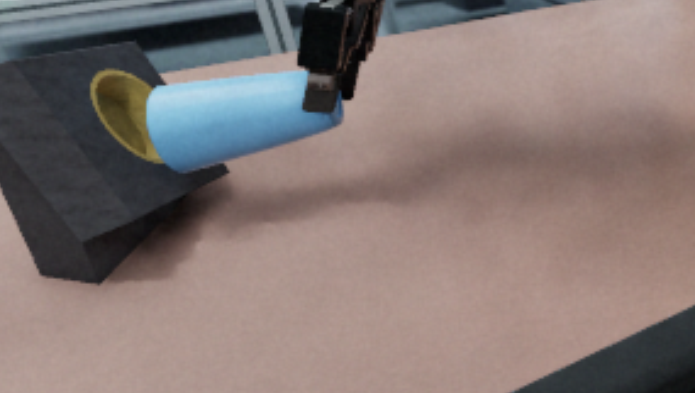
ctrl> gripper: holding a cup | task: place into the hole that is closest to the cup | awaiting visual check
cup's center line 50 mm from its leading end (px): (249, 114)
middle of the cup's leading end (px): (173, 129)
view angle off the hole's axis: 65 degrees
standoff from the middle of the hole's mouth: 12.6 mm
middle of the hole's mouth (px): (140, 116)
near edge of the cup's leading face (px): (150, 139)
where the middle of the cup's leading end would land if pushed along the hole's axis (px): (154, 136)
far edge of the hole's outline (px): (167, 107)

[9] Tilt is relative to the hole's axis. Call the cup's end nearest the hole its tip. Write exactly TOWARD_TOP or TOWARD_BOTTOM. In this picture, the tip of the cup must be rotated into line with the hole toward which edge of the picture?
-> TOWARD_BOTTOM

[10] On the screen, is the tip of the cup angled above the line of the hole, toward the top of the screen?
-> Yes
